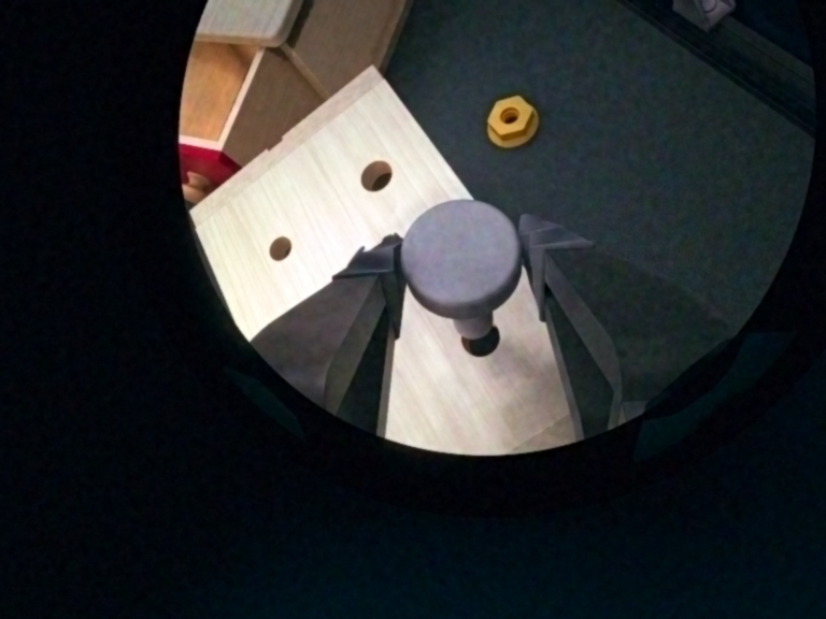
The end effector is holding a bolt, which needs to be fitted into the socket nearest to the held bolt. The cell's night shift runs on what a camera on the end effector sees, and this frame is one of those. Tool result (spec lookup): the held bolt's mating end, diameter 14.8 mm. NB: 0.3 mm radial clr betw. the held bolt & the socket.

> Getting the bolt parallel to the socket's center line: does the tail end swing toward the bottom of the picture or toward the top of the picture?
down
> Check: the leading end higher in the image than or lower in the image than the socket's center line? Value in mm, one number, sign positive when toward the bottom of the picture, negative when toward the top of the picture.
-2
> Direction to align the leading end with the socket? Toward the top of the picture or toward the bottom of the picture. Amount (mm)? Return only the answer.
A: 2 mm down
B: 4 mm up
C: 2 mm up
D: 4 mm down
A
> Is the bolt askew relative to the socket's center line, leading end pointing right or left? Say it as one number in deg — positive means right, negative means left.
-11
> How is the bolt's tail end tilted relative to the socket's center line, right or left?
right
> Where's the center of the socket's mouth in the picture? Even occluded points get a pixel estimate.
[480, 337]
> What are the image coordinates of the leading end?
[473, 321]
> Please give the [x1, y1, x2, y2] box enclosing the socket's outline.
[461, 318, 499, 356]
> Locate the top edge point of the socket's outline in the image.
[479, 318]
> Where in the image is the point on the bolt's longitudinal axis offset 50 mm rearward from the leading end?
[461, 257]
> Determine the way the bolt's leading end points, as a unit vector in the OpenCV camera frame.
[0.17, 0.38, 0.91]
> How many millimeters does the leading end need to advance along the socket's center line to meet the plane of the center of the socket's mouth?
19 mm
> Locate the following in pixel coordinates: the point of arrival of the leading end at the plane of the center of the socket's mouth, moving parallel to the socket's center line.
[485, 332]
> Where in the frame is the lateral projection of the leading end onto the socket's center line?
[467, 326]
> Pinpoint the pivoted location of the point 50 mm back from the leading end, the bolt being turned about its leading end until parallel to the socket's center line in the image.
[429, 279]
